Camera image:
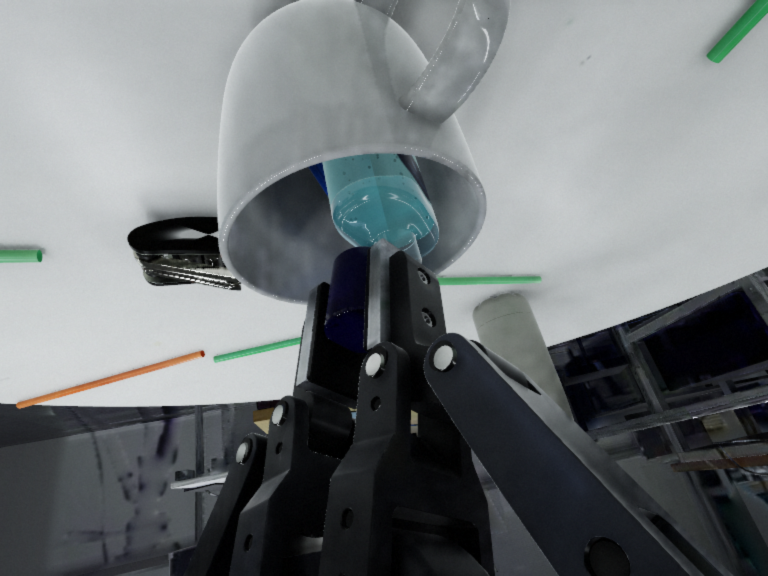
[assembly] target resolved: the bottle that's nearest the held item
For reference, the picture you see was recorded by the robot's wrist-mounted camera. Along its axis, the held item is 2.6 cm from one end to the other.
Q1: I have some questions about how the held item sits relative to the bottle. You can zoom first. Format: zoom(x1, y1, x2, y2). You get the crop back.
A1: zoom(280, 180, 490, 390)
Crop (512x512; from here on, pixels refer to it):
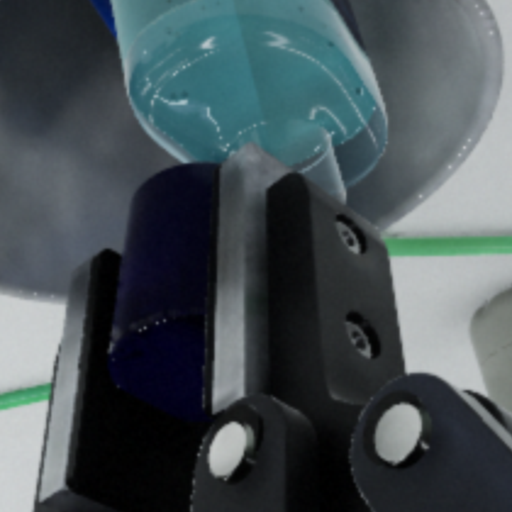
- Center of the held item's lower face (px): (208, 219)
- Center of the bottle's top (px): (277, 152)
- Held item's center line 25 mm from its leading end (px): (202, 364)
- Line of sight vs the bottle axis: 58 degrees
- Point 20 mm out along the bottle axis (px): (307, 273)
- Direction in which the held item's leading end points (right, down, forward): [0.00, -0.75, 0.67]
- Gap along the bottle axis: 9.5 mm
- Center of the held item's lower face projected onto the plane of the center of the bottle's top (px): (196, 162)
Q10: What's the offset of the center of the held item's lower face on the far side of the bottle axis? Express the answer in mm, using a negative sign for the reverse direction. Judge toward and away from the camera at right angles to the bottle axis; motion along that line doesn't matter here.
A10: -2.1
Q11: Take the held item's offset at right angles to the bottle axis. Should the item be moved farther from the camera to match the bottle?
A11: Yes
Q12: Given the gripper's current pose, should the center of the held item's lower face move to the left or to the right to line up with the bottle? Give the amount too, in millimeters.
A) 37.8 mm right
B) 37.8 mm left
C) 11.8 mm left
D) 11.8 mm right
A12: D
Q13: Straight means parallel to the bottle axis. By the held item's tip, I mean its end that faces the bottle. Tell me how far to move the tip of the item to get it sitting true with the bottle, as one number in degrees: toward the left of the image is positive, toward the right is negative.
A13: 9°
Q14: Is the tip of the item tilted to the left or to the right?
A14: The tip is tilted to the right.
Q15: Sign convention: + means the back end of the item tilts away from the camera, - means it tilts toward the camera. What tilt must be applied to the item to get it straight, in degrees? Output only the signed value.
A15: +17
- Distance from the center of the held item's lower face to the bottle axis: 12.0 mm
